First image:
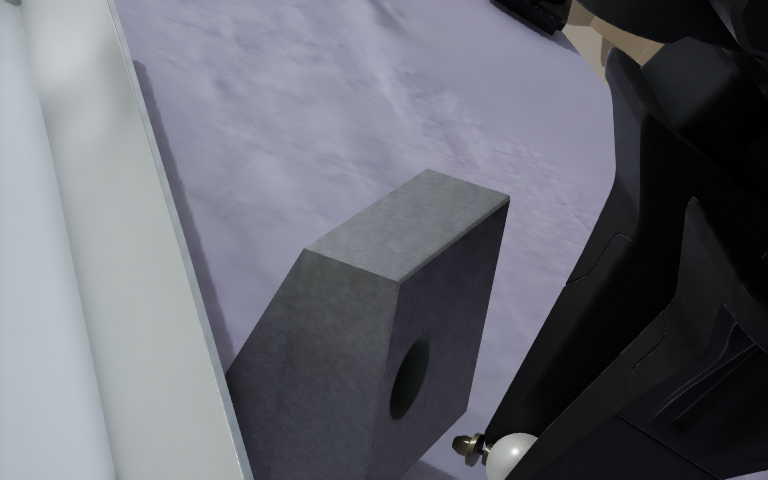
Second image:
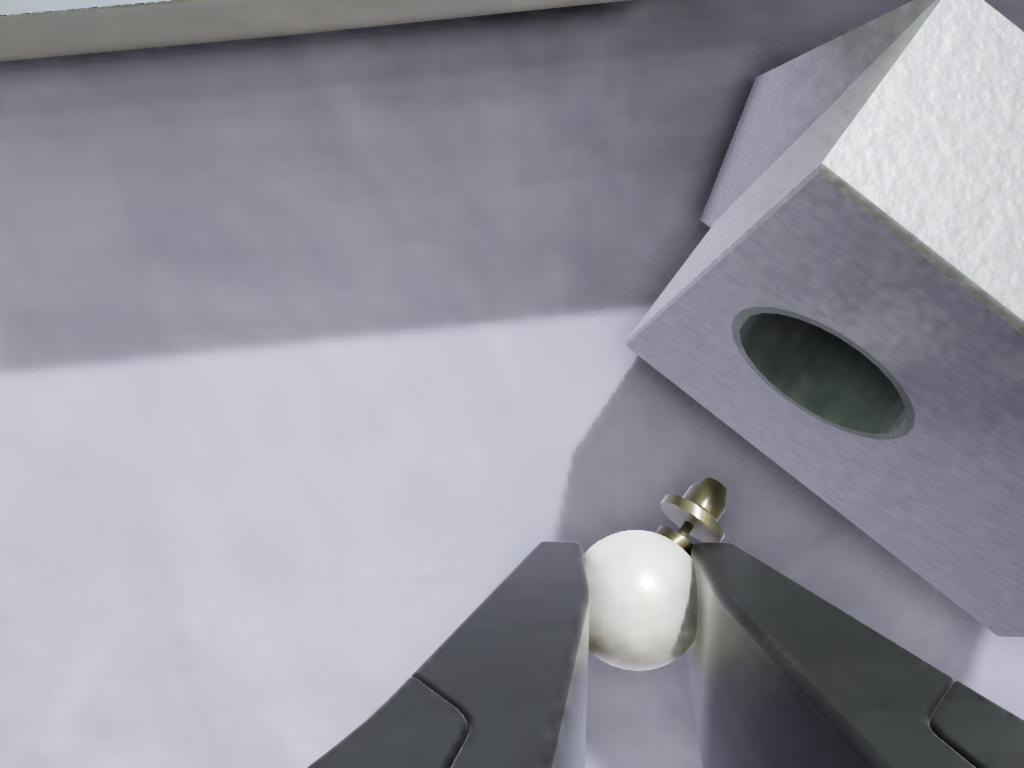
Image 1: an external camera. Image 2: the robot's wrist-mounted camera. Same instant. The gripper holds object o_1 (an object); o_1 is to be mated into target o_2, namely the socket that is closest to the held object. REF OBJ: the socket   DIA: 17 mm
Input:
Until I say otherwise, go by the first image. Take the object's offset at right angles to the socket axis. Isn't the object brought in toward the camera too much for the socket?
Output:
No
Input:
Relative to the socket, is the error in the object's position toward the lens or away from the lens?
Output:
Away from the lens
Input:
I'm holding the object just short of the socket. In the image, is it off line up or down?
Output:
down
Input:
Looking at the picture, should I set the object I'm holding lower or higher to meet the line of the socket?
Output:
higher
